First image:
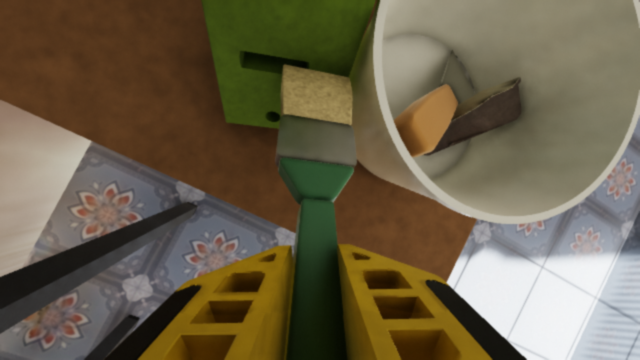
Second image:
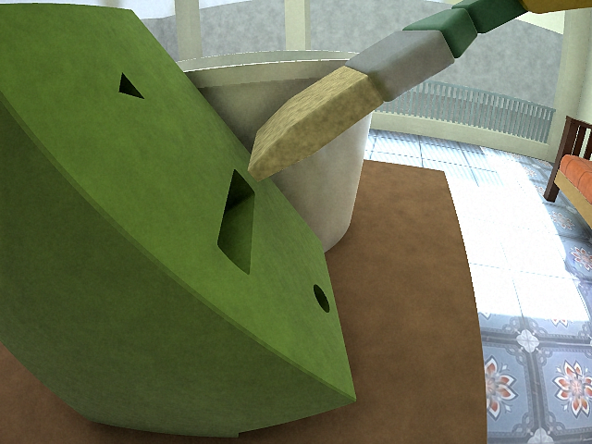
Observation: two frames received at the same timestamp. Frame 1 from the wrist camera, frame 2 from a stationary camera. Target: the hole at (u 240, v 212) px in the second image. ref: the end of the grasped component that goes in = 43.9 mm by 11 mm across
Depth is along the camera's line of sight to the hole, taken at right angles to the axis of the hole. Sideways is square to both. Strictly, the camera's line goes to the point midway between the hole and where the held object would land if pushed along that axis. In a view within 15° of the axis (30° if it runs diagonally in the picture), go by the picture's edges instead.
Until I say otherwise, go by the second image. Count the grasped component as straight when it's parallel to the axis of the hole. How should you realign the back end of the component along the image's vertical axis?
Tilt it down

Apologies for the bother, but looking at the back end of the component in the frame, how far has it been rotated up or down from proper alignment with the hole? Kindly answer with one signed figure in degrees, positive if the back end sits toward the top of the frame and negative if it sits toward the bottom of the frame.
+2°

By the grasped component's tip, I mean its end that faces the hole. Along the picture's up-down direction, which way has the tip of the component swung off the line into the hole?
Downward

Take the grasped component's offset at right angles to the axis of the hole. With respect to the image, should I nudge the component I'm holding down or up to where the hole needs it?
down

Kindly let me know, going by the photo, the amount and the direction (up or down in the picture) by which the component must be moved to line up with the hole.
Down, 13.5 mm

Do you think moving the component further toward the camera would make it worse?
No

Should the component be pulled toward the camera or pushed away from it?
pulled

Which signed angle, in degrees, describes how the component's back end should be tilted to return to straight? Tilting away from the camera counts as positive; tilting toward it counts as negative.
+2°

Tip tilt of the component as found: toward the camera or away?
As found, the tip is tilted 2° away from the camera.
